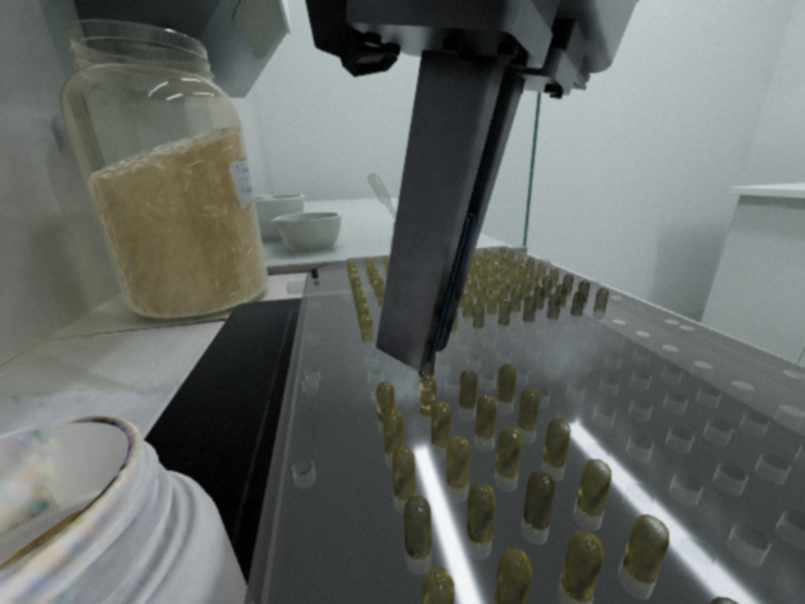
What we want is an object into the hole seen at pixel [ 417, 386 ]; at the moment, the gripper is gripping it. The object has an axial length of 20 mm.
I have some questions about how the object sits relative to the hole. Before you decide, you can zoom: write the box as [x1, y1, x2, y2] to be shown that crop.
[360, 320, 490, 450]
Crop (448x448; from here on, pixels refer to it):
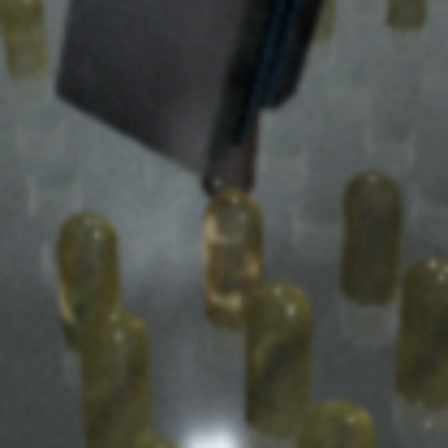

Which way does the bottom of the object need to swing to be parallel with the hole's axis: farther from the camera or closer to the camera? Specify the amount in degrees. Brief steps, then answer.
If it were straight, the object would be seen about 56° from end-on
It's seen about 55° from end-on
Its back end leans 56 - 55 = 1° closer to the camera, so its bottom points farther from the camera
Answer: Closer, 1 degree

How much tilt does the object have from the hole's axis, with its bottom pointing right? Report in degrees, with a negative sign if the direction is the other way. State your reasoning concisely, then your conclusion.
Bottom at (225, 200)
10 mm back along its center line: (230, 124)
If it were straight, that would be at (225, 122)
The difference has a component of 5.5 px right
At about 9.15 px/mm, that's 5.5 / 9.15 = 0.6 mm
Its back end leans asin(0.6 / 10) = 3° that way, so its bottom points left
Answer: -3

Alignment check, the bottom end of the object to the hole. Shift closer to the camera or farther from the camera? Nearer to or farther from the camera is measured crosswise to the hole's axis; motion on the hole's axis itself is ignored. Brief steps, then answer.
Bottom at (225, 200), hole at (198, 228)
Gap along the axis ≈ 7.5 mm
Pushed straight in, it lands at (226, 255)
Its miss has a component of 27.5 px closer to the camera
Scale that way ≈ 5.14 px/mm
Offset = 27.5 / 5.14 = 5.4 mm
Answer: Farther
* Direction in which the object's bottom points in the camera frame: [-0.03, 0.92, 0.39]
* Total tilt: 4 degrees
